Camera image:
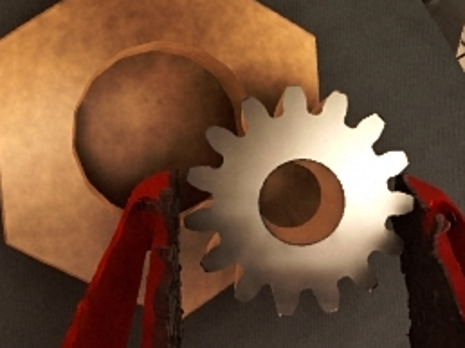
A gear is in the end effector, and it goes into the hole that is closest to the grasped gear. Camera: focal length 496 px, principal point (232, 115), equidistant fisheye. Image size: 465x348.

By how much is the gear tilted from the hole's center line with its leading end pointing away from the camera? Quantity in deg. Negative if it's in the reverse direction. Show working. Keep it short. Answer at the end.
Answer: If it were straight, the gear would be seen about 24° from end-on
It's seen about 6° from end-on
Its rear end leans 24 - 6 = 18° toward the camera, so its leading end points away from the camera
So: 18

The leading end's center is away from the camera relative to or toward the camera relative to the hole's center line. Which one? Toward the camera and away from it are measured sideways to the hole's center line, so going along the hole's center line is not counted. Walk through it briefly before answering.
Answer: Leading end at (288, 195), hole at (166, 134)
Gap along the axis ≈ 7.9 mm
Pushed straight in, it lands at (276, 191)
Its miss has a component of 121.3 px away from the camera
Scale that way ≈ 4.12 px/mm
Offset = 121.3 / 4.12 = 29.4 mm
So: away

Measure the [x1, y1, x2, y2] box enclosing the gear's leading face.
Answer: [196, 102, 378, 284]

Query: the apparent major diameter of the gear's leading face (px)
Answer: 183 px

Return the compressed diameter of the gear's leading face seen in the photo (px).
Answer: 180 px

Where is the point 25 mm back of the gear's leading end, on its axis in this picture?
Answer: (301, 202)

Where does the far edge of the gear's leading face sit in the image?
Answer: (375, 217)
